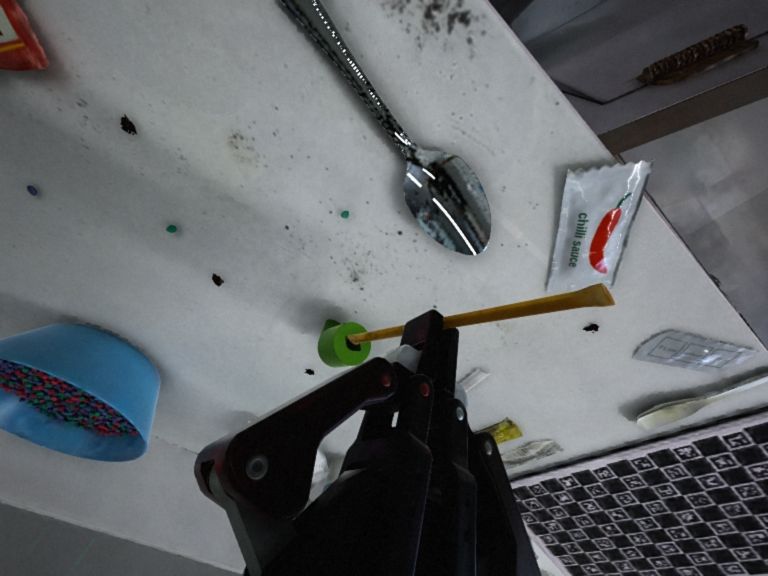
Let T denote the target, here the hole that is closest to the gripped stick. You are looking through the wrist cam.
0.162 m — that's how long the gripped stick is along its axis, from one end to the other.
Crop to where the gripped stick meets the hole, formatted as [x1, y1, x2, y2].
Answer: [280, 300, 380, 400]
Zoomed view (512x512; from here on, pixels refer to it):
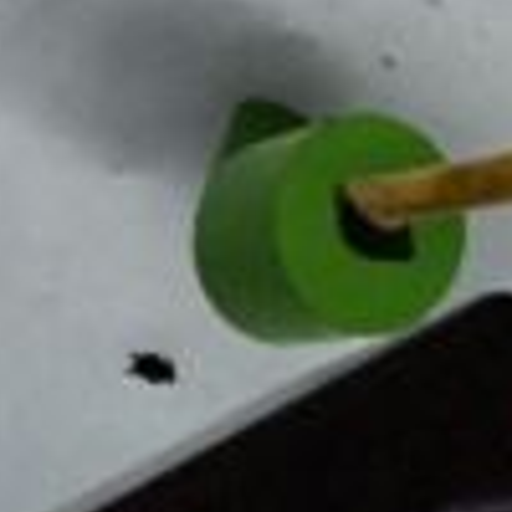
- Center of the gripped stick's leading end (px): (369, 203)
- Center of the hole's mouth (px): (374, 222)
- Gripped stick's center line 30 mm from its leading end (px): (486, 182)
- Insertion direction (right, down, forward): [-0.57, 0.25, 0.78]
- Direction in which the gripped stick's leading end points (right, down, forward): [-0.57, 0.22, 0.80]
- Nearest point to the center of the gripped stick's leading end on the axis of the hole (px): (423, 211)
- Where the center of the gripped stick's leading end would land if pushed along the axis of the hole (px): (321, 215)

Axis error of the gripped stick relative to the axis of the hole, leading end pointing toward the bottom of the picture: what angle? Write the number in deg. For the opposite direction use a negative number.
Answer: -2

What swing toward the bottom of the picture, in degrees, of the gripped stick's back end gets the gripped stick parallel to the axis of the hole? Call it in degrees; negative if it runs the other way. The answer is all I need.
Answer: -2

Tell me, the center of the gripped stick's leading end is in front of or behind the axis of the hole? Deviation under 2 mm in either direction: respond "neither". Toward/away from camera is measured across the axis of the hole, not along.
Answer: In front

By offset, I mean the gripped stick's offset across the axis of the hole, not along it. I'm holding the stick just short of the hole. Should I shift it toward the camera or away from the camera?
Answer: I should shift it away from the camera.
